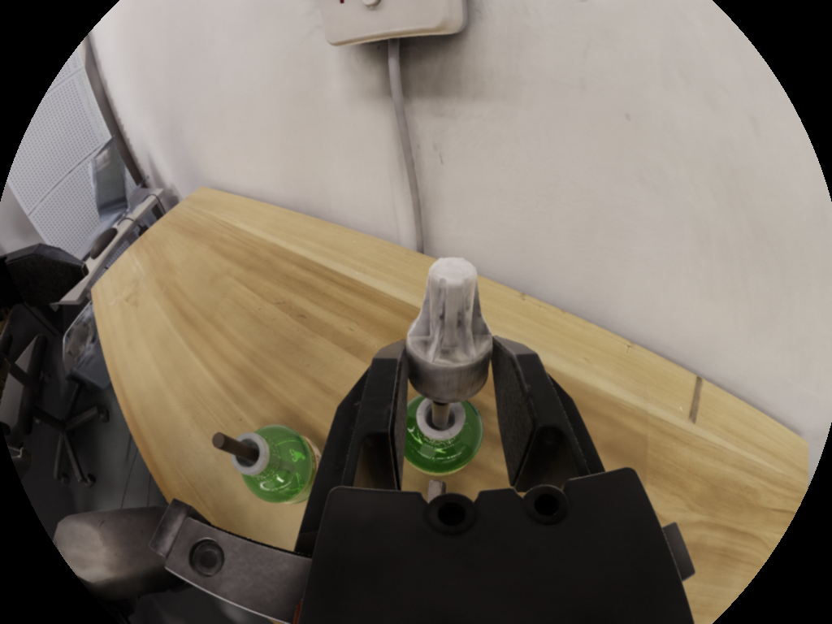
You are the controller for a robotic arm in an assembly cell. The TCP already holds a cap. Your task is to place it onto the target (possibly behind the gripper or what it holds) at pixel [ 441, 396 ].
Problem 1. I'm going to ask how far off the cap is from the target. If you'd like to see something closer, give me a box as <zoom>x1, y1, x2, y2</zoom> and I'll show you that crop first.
<zoom>390, 290, 520, 420</zoom>
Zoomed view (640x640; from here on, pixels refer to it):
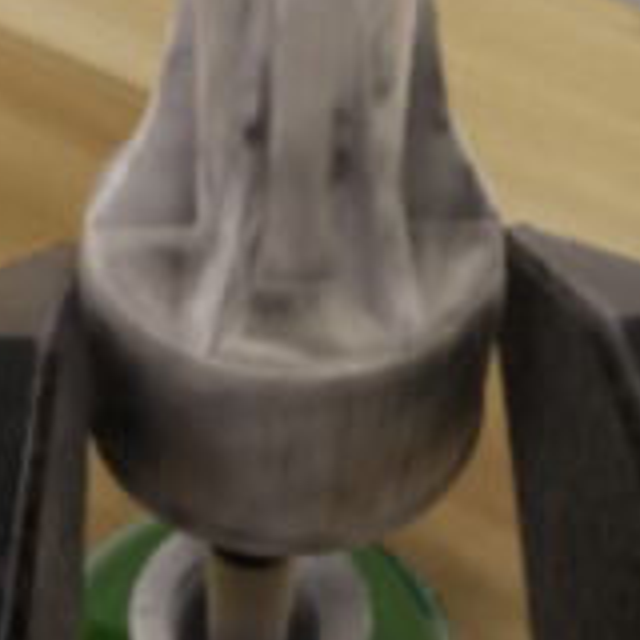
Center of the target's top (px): (252, 523)
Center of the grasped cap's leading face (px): (284, 390)
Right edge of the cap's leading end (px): (482, 400)
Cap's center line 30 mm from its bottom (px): (303, 50)
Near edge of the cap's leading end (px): (272, 558)
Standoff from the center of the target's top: 6.4 mm
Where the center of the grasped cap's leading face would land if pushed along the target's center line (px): (281, 427)
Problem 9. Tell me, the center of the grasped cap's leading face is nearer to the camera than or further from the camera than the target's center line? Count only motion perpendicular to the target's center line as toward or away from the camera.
Further
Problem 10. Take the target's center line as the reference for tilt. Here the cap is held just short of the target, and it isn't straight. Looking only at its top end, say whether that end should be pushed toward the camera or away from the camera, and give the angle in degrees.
Toward the camera, 14°
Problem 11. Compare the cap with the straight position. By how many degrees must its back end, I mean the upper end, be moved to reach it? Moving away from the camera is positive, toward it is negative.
-14°
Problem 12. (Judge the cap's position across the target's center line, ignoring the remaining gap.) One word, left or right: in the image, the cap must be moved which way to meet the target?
left
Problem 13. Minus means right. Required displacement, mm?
1.5 mm
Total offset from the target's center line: 7.9 mm
